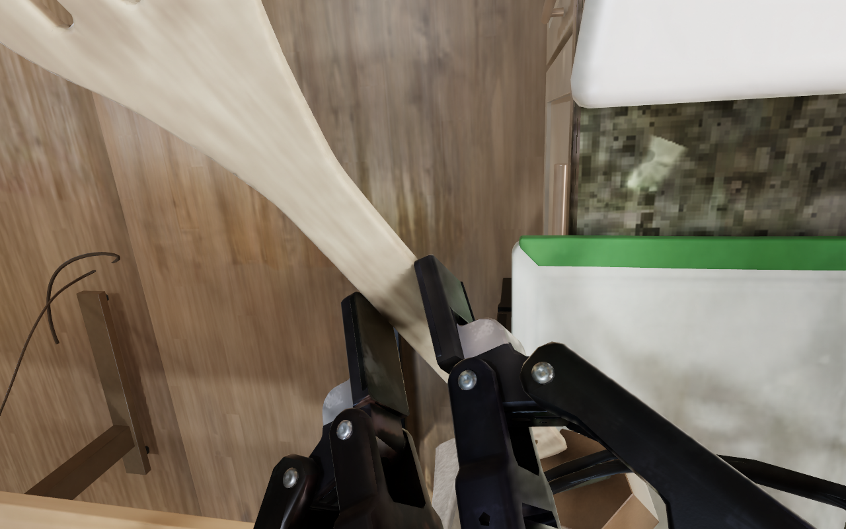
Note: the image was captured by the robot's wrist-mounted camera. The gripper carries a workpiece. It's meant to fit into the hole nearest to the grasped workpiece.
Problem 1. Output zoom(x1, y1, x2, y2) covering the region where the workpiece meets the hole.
zoom(440, 319, 650, 529)
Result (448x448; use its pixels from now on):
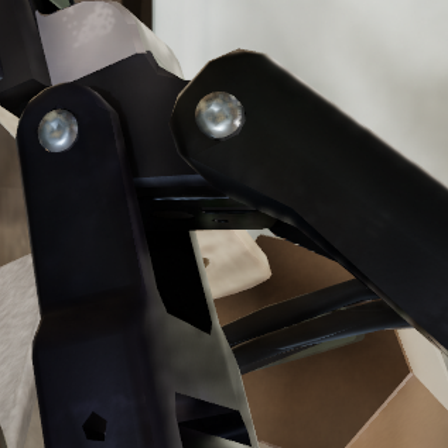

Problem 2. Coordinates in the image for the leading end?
(219, 286)

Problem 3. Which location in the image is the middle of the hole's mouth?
(292, 340)

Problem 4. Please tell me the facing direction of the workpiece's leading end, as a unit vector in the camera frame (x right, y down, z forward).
[0.49, 0.62, 0.61]

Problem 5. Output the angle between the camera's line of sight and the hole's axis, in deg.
23°

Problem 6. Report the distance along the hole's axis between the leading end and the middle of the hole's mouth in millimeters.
2.1 mm

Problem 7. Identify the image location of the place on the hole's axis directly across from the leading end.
(289, 337)

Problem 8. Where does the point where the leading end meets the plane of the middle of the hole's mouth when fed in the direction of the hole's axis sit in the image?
(222, 289)

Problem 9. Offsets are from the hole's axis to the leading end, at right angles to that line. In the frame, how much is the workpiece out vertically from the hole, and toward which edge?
14.3 mm, toward the top edge

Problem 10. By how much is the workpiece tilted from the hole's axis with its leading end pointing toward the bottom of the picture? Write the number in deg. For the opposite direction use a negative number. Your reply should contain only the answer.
2

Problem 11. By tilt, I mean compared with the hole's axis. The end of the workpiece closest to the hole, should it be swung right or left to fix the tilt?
It should be swung right.
